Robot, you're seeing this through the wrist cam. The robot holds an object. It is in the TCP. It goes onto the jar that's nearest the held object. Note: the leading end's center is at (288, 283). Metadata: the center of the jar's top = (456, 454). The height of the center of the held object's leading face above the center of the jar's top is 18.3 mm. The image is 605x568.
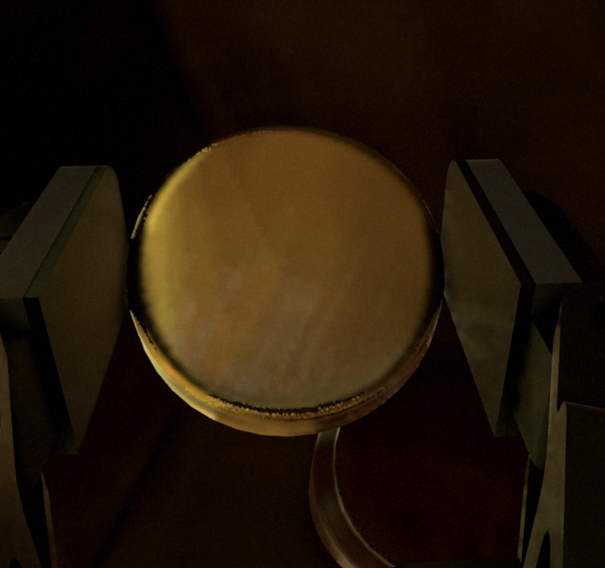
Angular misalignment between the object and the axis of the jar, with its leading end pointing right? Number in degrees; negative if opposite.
0
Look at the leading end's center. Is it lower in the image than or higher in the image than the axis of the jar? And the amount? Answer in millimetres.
25.5 mm higher
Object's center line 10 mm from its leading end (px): (287, 260)
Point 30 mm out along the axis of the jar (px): (500, 425)
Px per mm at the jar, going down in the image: 5.6
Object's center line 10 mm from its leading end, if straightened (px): (287, 259)
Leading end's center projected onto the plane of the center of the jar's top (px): (289, 317)
